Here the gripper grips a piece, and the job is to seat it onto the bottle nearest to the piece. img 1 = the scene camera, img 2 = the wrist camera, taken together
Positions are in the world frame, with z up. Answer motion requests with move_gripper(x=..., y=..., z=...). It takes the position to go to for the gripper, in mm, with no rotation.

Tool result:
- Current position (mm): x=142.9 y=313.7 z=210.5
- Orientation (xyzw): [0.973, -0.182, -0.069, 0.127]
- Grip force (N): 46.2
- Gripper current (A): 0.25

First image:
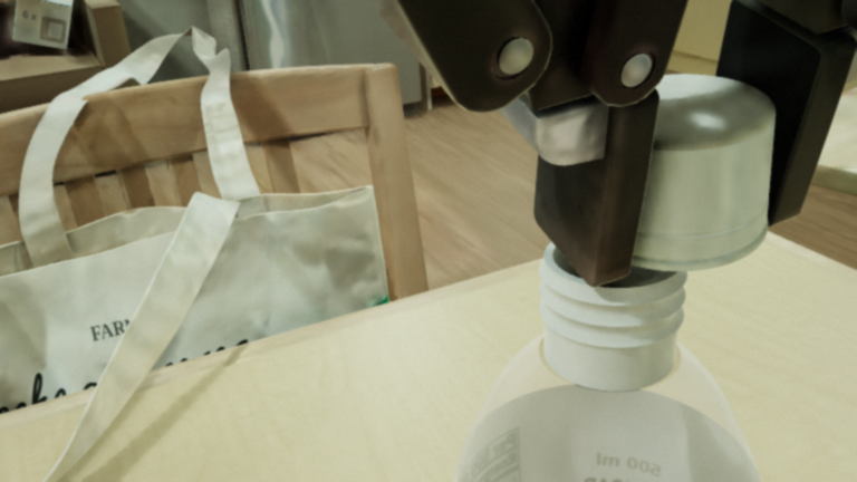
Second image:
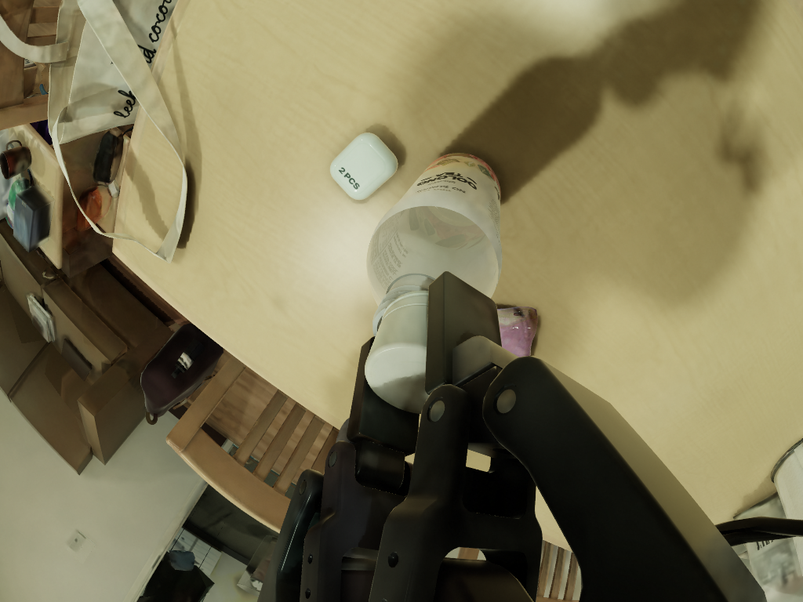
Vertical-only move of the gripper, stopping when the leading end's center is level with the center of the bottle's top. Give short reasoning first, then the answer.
Now at x=142.9 y=313.7 z=210.5
Move by x=0.0 y=0.0 z=-4.9
x: 142.9 + 0.0 = 142.9
y: 313.7 + 0.0 = 313.7
z: 210.5 - 4.9 = 205.6
=> move_gripper(x=142.9, y=313.7, z=205.6)
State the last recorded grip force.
46.2 N
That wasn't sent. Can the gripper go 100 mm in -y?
move_gripper(x=142.9, y=213.7, z=210.5)
